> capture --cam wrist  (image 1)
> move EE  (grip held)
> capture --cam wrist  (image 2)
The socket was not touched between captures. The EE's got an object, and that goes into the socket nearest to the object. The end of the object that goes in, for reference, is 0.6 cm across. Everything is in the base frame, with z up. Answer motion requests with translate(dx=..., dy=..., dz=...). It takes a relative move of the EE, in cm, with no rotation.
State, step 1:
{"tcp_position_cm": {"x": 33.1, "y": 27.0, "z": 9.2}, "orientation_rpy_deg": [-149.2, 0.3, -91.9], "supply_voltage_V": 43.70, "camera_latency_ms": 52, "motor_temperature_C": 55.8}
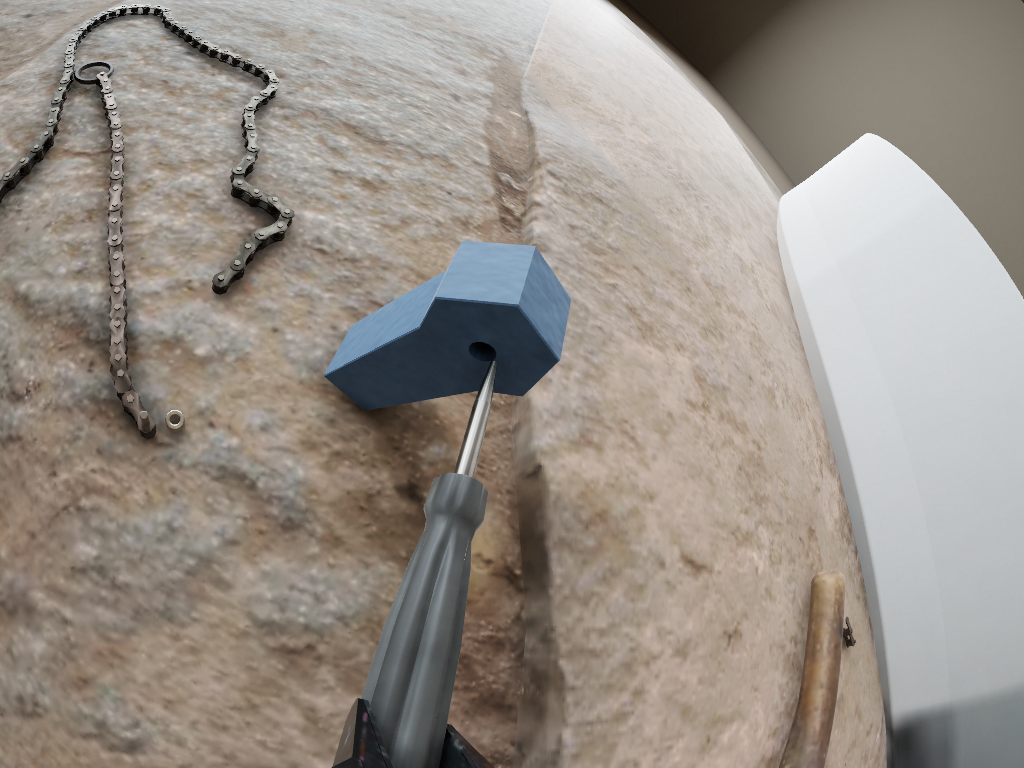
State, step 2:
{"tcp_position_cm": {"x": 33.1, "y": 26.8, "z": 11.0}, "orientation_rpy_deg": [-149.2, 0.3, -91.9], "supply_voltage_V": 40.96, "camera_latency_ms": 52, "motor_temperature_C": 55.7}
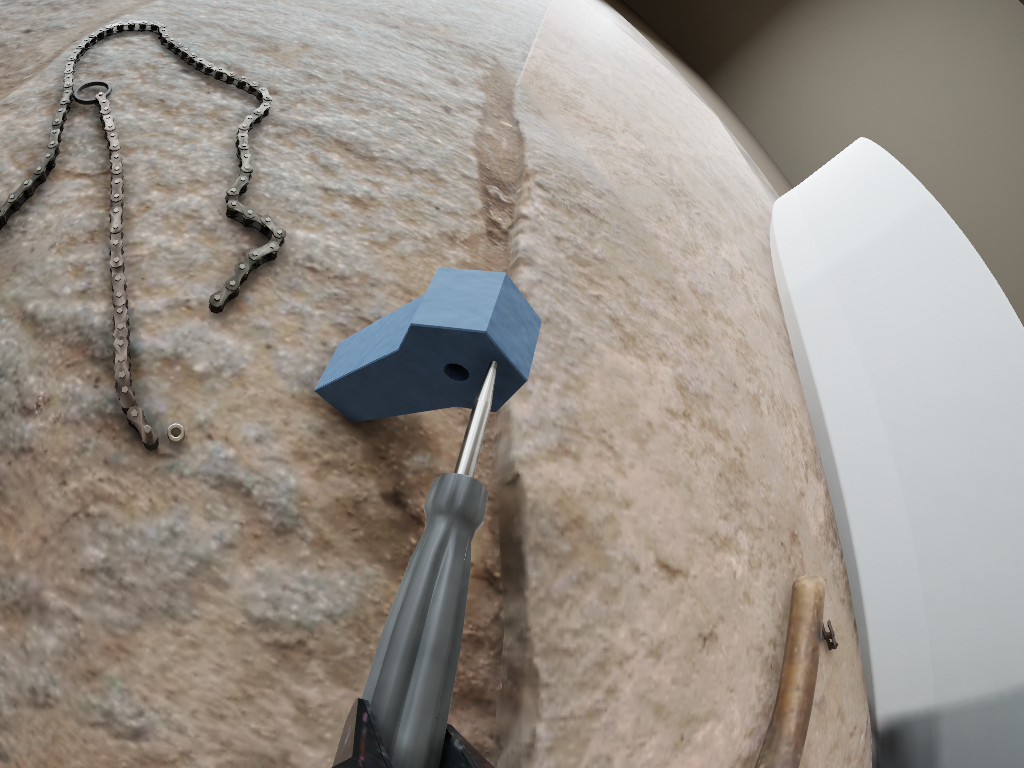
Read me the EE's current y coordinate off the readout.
26.8

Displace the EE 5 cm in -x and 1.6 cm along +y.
translate(dx=-5.0, dy=1.6, dz=0.0)

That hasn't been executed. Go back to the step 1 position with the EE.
translate(dx=0.0, dy=0.2, dz=-1.8)
